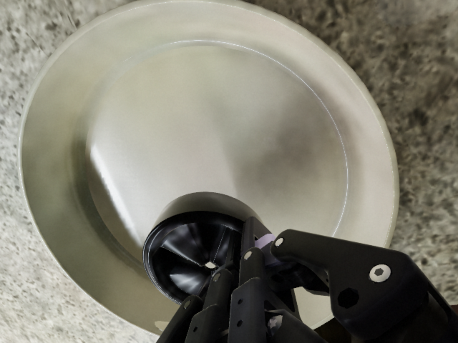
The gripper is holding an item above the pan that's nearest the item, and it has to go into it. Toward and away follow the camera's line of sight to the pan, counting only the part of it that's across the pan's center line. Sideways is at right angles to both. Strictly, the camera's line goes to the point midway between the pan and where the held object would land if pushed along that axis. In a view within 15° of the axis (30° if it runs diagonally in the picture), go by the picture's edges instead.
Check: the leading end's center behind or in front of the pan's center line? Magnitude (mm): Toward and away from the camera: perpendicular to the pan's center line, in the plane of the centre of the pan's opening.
11.3 mm behind

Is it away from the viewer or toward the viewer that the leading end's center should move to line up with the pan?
Toward

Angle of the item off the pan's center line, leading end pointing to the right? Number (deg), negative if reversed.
-4.7

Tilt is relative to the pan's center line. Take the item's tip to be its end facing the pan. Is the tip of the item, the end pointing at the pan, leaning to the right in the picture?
No

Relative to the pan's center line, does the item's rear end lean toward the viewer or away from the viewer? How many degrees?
0.5° away

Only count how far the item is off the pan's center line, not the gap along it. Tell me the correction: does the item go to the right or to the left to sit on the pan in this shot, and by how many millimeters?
To the left, 21.1 millimeters

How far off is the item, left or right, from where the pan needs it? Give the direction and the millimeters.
21.1 mm right
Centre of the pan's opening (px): (191, 216)
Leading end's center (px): (211, 240)
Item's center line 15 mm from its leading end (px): (208, 254)
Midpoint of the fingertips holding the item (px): (252, 233)
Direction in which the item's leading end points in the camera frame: [0.07, -0.39, 0.92]
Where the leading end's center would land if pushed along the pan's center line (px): (212, 238)
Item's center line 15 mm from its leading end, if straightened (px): (207, 253)
